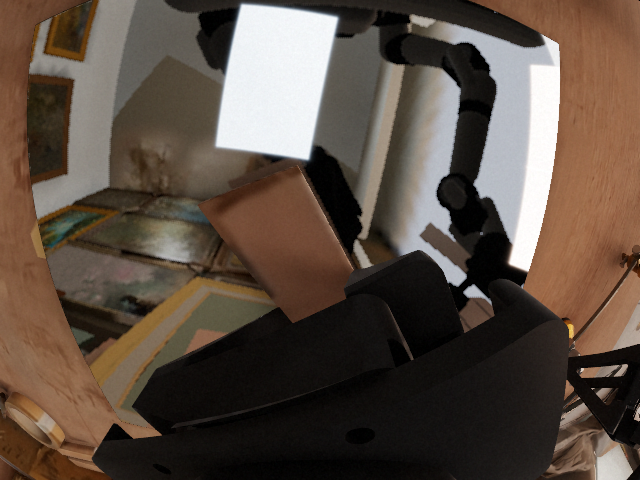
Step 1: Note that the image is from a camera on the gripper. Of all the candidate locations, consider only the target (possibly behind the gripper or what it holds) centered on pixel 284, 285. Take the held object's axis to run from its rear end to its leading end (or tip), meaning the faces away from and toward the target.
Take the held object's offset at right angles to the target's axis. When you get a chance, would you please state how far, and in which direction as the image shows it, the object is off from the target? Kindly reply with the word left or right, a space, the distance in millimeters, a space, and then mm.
right 14 mm

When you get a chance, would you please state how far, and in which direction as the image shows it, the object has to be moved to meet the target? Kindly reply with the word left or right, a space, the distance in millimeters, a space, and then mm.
left 14 mm

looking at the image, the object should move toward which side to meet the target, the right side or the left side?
the left side

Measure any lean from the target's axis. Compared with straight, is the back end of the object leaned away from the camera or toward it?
Away from the camera

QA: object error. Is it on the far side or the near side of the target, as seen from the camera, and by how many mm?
Near side, 10 mm
